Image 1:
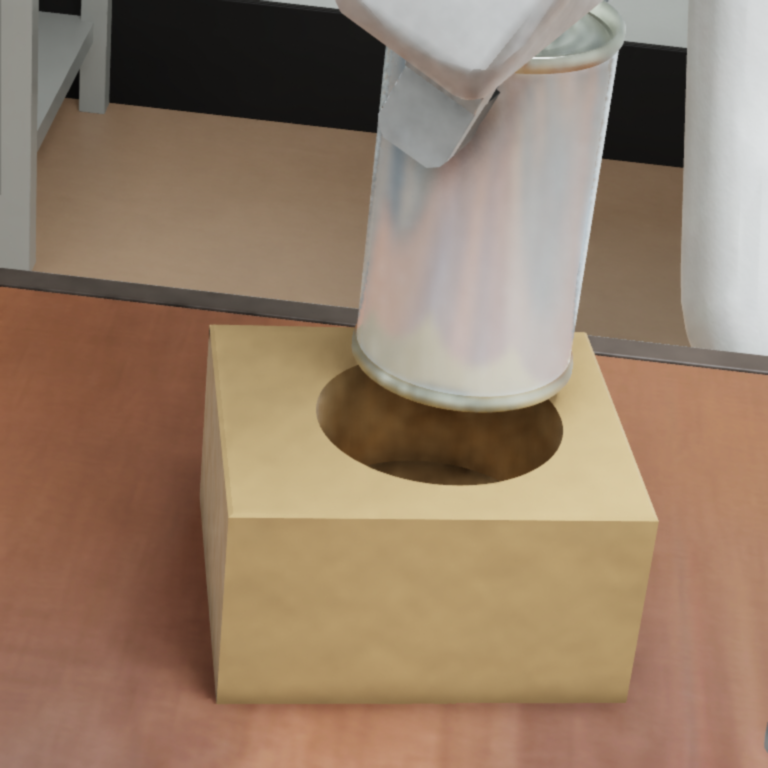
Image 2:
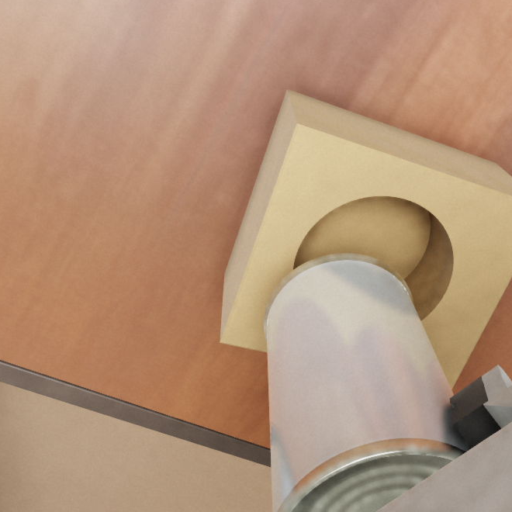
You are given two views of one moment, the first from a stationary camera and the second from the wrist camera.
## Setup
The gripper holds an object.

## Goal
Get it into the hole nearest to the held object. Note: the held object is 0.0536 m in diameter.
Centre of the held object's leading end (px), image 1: x=461, y=356
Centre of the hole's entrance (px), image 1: x=439, y=417
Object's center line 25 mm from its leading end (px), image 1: x=473, y=264
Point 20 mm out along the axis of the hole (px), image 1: x=448, y=343
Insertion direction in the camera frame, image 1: [-0.09, 0.86, 0.51]
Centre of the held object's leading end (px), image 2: x=340, y=319
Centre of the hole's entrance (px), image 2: x=374, y=272
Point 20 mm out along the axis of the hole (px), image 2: x=386, y=301
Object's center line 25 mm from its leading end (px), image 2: x=350, y=362
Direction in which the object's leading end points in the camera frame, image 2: [-0.17, -0.43, 0.89]
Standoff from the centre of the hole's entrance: 5.9 mm
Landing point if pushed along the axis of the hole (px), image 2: x=337, y=310
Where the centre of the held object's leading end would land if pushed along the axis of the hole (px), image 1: x=459, y=377
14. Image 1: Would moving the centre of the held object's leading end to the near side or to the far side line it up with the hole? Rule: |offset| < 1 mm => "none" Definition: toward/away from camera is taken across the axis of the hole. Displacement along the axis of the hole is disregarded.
Near side
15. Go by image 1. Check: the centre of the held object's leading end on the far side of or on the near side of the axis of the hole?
Far side
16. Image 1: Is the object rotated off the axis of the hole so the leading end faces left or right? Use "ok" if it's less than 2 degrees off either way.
ok
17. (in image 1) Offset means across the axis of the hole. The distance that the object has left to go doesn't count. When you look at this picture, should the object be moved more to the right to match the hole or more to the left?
left
